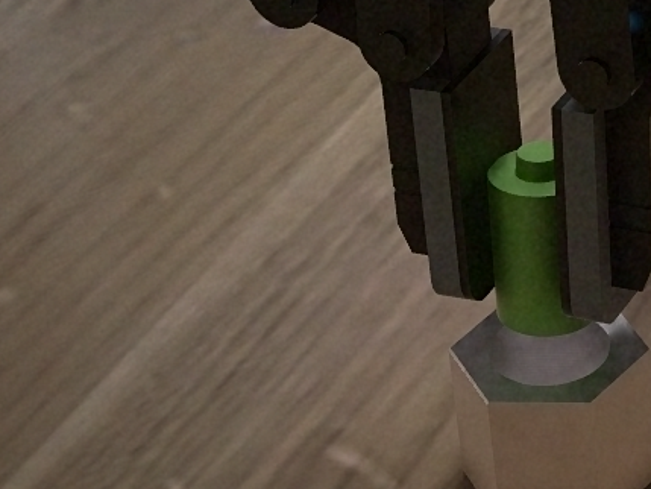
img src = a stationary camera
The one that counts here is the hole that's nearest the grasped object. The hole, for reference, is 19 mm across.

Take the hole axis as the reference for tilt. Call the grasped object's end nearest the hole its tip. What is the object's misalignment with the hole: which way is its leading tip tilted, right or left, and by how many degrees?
Left, 2 degrees

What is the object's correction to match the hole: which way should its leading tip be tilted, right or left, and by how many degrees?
Right, 2 degrees

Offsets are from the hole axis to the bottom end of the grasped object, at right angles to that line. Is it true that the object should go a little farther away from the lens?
No

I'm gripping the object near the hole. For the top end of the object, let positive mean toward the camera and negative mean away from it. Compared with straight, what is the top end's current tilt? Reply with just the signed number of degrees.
-5

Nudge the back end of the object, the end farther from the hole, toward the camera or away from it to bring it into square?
Toward the camera

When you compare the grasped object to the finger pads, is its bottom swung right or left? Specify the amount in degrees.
0 degrees

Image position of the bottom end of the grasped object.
[548, 310]

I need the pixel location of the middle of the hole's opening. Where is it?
[549, 348]

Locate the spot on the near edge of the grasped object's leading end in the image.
[551, 337]

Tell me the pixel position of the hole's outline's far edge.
[545, 312]

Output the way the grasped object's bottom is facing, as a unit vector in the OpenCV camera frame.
[0.07, 0.85, 0.52]

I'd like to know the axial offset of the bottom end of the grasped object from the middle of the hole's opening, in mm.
3.9 mm

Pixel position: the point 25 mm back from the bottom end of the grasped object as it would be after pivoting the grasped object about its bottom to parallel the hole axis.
[535, 177]

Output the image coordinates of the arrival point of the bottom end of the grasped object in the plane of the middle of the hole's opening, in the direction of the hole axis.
[550, 330]
